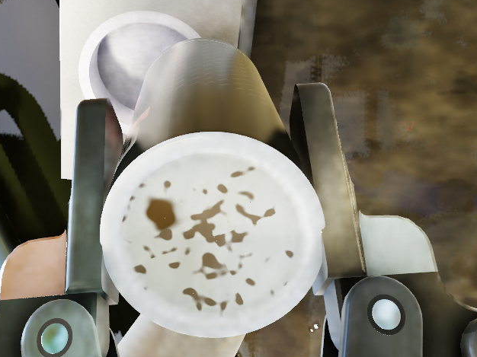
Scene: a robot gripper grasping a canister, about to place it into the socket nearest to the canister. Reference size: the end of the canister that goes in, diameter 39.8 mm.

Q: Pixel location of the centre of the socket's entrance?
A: x=147, y=77

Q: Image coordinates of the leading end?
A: x=202, y=96

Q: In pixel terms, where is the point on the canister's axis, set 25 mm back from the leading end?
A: x=203, y=120

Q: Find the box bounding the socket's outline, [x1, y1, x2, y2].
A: [88, 21, 205, 129]

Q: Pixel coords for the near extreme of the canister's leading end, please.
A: x=218, y=38

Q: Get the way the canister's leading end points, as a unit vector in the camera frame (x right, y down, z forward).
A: [0.01, -0.23, 0.97]

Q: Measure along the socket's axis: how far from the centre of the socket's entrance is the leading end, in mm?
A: 9.0 mm

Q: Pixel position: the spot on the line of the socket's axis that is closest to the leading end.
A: x=143, y=87

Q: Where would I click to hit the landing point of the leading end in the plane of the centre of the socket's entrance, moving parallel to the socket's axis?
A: x=204, y=85

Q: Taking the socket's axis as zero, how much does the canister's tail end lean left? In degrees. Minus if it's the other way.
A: -1.5

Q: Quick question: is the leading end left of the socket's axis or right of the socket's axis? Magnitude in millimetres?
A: 19.6 mm right

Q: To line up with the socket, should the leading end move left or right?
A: left

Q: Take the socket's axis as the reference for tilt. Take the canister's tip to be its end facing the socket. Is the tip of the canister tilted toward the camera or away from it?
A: away

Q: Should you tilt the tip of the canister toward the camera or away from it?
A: toward
